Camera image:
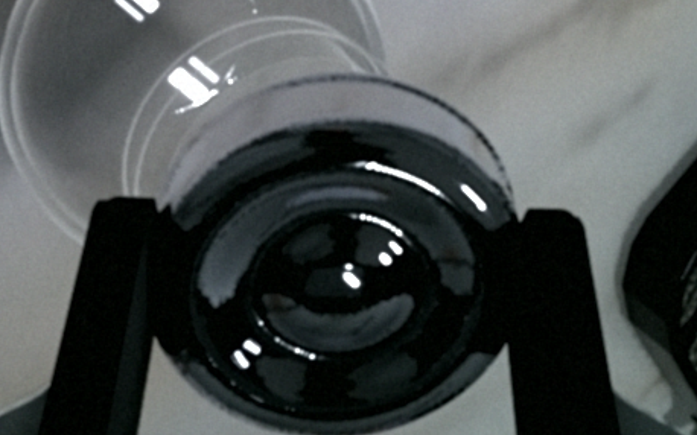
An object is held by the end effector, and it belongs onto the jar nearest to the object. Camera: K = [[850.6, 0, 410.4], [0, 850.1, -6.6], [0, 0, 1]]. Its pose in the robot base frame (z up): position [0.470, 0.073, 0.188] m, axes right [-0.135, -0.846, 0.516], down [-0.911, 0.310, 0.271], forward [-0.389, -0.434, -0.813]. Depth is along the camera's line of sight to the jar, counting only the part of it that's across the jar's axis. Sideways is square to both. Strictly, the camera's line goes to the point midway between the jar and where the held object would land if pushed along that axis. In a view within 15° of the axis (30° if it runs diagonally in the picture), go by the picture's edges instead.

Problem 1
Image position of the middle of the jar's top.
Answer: (296, 183)
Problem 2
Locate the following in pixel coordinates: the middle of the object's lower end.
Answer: (338, 232)
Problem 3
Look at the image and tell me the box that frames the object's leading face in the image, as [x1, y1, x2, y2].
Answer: [155, 70, 514, 374]
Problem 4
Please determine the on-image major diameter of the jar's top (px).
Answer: 302 px
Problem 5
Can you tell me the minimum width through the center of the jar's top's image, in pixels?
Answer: 232 px
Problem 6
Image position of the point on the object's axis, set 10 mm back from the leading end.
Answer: (339, 276)
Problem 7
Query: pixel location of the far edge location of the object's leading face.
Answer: (425, 351)
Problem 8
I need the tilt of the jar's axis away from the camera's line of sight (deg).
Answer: 37°
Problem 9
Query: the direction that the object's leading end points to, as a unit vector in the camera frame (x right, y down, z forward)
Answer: [-0.10, -0.33, 0.94]
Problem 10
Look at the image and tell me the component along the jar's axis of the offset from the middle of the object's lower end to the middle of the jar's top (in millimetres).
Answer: 16 mm
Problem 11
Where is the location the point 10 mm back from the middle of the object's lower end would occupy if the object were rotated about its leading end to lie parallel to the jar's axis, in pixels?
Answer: (370, 268)
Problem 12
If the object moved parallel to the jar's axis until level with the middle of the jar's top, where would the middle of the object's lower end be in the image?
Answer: (294, 184)
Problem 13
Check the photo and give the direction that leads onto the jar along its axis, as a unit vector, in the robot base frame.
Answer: [0.00, 0.00, -1.00]
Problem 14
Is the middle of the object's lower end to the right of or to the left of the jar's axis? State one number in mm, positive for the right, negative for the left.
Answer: 0
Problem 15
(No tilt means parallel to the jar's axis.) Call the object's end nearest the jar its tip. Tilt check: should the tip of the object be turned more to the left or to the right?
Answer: left
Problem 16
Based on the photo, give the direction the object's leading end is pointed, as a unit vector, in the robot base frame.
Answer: [-0.05, -0.43, -0.90]
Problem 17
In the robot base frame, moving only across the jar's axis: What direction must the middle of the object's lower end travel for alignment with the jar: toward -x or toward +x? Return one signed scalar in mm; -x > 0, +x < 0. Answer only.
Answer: 0
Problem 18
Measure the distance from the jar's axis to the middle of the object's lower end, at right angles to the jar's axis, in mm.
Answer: 0 mm
